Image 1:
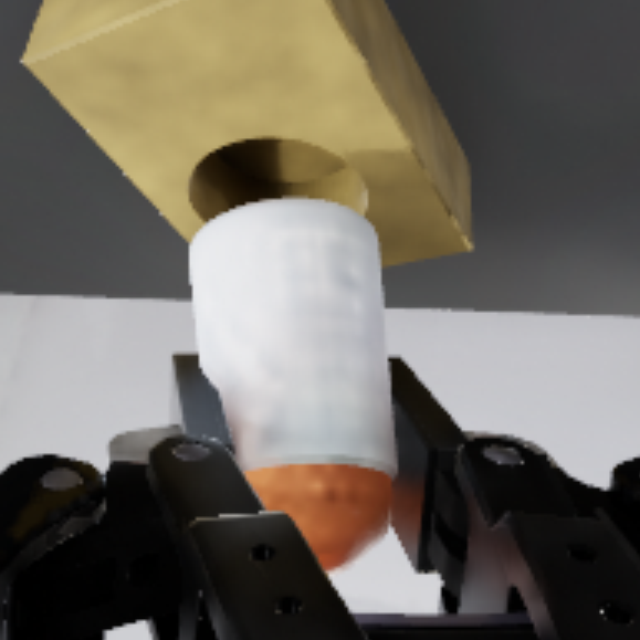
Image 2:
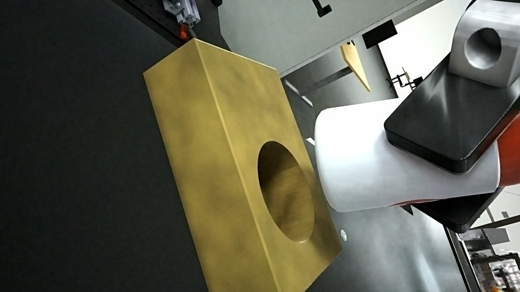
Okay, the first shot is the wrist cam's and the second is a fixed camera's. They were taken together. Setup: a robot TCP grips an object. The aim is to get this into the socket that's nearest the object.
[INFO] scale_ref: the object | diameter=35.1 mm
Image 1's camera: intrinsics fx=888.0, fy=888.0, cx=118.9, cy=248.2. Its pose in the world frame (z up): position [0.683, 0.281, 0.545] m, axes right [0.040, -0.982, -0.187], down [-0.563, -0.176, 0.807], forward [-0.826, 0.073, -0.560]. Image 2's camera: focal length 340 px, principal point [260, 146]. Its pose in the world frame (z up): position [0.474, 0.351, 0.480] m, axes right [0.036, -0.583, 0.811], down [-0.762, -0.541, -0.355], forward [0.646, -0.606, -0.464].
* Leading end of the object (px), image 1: [280, 239]
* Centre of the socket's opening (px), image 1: [275, 198]
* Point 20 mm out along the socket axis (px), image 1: [266, 278]
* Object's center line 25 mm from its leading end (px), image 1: [292, 364]
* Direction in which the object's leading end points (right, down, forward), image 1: [0.00, -0.89, 0.46]
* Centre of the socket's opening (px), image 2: [288, 189]
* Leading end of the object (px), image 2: [328, 160]
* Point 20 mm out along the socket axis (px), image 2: [341, 171]
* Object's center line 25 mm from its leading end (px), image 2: [406, 149]
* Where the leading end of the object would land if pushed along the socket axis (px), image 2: [289, 175]
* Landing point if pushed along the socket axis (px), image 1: [287, 178]
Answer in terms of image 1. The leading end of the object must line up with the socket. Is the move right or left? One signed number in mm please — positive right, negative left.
-1.9
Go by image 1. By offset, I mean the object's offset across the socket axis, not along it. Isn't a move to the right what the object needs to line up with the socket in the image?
No
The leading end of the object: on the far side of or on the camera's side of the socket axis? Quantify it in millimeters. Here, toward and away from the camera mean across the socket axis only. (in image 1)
6.7 mm to the camera's side
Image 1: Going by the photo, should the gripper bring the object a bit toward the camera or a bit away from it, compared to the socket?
A bit away from the camera, 6.7 mm.
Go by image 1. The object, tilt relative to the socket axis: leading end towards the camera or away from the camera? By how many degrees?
8° towards
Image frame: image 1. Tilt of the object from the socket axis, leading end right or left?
Left
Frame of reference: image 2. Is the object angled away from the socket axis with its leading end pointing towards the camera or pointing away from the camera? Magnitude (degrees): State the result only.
4° towards
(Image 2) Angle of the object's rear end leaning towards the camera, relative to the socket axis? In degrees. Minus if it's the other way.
-4
